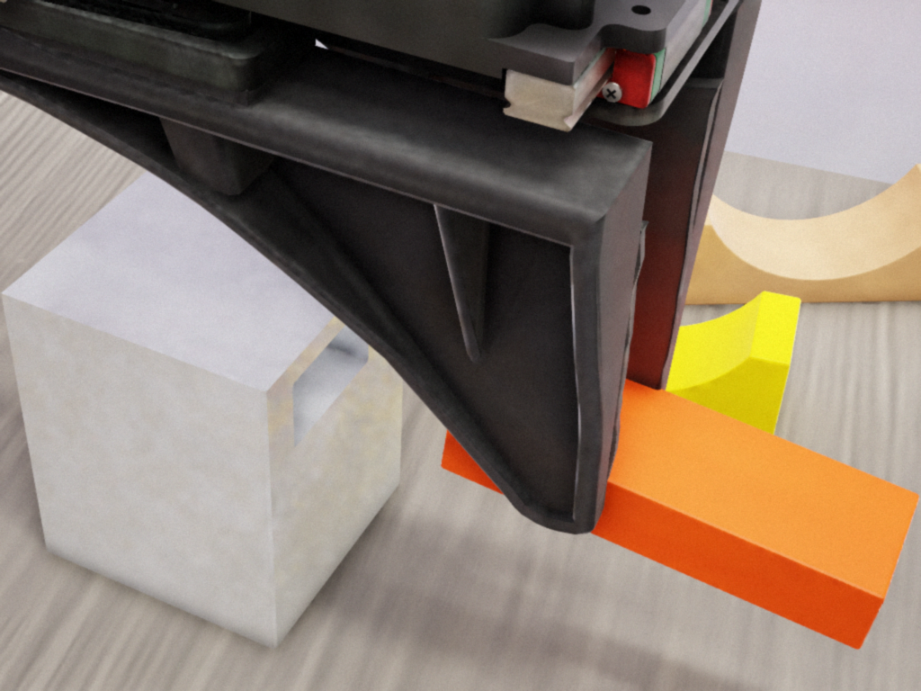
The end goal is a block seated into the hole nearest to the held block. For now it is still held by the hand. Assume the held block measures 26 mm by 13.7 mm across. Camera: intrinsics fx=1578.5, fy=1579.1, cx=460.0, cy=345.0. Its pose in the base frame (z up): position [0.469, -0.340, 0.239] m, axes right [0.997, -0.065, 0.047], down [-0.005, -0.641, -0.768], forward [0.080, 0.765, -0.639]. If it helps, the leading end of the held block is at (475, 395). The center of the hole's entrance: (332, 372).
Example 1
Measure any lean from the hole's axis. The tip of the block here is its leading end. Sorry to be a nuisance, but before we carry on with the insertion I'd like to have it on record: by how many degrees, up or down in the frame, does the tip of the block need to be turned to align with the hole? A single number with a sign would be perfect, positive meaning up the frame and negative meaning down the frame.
-3°

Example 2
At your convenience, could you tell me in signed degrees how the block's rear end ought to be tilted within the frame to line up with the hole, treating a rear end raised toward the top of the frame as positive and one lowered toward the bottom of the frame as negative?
+3°

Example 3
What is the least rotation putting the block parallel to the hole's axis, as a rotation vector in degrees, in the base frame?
[-3, -5, -1]

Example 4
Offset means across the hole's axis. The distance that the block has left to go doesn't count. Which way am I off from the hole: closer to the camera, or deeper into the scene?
Deeper into the scene.

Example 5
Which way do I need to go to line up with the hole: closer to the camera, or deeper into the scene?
Closer to the camera.

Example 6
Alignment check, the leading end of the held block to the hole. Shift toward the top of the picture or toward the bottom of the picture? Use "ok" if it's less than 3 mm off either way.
down

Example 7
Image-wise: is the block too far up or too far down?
Too far up

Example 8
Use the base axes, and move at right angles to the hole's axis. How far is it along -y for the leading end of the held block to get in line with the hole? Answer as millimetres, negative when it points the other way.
5

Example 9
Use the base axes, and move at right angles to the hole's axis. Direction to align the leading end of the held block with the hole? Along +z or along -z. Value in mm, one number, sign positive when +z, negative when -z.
0

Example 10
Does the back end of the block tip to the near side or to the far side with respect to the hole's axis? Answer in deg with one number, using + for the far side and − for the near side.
5

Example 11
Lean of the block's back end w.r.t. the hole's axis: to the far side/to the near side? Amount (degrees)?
far side, 5 deg

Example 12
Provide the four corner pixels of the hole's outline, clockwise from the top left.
(369, 298), (368, 360), (294, 448), (292, 384)

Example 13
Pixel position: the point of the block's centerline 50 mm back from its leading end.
(741, 508)

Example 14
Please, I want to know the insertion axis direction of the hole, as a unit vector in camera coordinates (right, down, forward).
[-0.90, -0.31, 0.31]

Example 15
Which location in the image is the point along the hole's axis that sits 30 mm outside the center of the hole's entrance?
(483, 427)

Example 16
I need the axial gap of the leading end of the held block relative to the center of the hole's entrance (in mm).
25 mm

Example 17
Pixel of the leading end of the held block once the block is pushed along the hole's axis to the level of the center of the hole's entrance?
(349, 350)

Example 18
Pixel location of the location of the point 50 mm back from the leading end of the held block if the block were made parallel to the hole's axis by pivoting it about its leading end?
(745, 492)
